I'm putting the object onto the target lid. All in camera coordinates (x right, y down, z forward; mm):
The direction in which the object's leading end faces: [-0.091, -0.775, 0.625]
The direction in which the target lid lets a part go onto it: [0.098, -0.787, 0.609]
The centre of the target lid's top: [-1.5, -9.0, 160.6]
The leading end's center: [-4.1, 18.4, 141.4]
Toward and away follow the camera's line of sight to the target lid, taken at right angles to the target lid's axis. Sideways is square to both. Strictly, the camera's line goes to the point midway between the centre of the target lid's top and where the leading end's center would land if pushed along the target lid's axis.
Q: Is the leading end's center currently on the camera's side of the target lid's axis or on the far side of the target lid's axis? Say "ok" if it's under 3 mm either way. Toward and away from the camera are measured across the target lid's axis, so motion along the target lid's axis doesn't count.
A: ok
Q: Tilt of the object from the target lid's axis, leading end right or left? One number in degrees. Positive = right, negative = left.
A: -11
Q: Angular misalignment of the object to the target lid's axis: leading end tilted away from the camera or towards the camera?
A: away
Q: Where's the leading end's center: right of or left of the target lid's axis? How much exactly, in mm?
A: 0.9 mm right
